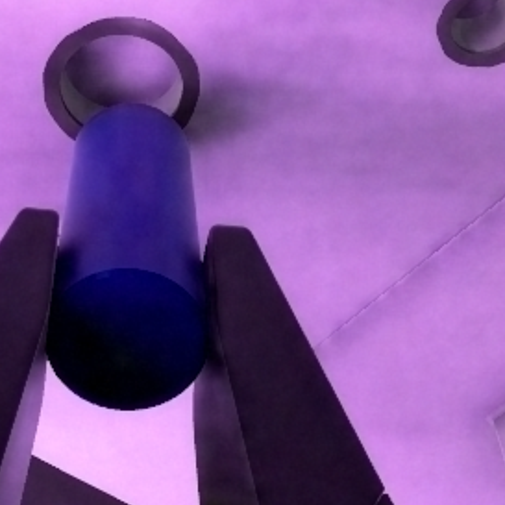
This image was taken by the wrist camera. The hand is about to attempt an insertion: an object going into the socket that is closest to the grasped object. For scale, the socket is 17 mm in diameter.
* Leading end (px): (131, 157)
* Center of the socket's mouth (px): (121, 89)
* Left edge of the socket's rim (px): (59, 87)
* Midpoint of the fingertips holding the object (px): (119, 244)
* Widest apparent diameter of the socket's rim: 123 px
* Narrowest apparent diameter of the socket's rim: 104 px
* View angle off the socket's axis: 32°
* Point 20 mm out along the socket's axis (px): (117, 174)
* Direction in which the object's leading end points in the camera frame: [0.04, -0.39, 0.92]
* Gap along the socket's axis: 8 mm
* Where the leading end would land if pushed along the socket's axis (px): (132, 126)
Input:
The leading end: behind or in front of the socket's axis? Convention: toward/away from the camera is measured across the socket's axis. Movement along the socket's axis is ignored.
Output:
Behind
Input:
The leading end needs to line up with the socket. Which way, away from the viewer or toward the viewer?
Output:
Toward
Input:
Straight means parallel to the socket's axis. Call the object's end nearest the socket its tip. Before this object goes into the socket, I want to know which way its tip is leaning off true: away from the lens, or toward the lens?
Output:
Away from the lens
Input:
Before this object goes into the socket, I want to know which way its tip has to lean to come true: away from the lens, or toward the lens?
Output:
Toward the lens
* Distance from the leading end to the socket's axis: 6 mm
